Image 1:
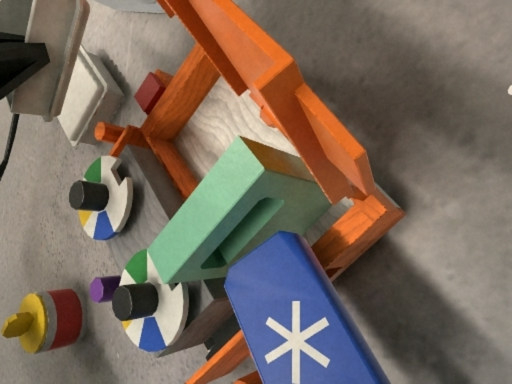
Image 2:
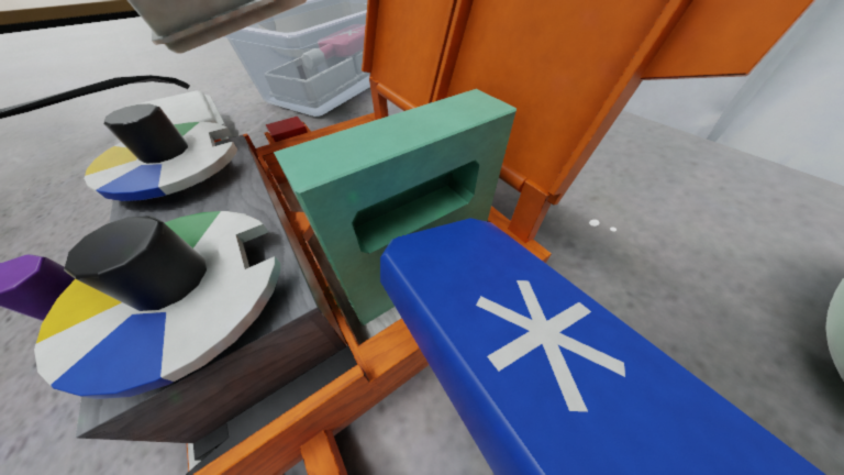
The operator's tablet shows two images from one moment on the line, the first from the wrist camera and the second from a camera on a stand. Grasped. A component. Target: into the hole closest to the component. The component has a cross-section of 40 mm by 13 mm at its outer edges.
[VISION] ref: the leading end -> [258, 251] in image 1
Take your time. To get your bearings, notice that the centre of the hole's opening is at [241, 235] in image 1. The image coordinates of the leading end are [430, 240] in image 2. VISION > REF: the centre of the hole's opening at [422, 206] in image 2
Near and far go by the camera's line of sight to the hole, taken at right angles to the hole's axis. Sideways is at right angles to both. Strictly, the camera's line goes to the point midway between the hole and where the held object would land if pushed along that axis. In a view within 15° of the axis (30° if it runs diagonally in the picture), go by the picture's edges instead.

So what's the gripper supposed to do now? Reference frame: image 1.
Tilt the component's rear end 7 degrees right and 6 degrees away from the camera, pivoting on its leading end. Roll it 12 degrees counterclockwise, as seen from its rear end. Move the component 2 mm left and 8 mm toward the camera. Then slide it straight in.
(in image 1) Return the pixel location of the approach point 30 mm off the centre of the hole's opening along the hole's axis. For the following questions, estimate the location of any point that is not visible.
[280, 292]
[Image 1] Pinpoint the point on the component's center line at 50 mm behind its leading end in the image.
[313, 362]
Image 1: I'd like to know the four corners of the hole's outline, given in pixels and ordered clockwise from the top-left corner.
[262, 196], [287, 200], [224, 267], [197, 269]
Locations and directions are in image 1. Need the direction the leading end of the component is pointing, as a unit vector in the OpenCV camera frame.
[-0.39, -0.72, 0.57]
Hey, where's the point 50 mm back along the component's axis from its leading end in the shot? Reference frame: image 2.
[565, 384]
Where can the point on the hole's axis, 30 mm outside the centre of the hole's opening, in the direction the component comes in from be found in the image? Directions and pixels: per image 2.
[488, 273]
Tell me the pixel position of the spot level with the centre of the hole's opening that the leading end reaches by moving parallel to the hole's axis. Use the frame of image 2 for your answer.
[418, 226]
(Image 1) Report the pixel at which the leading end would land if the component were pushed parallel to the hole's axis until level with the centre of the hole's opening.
[250, 238]
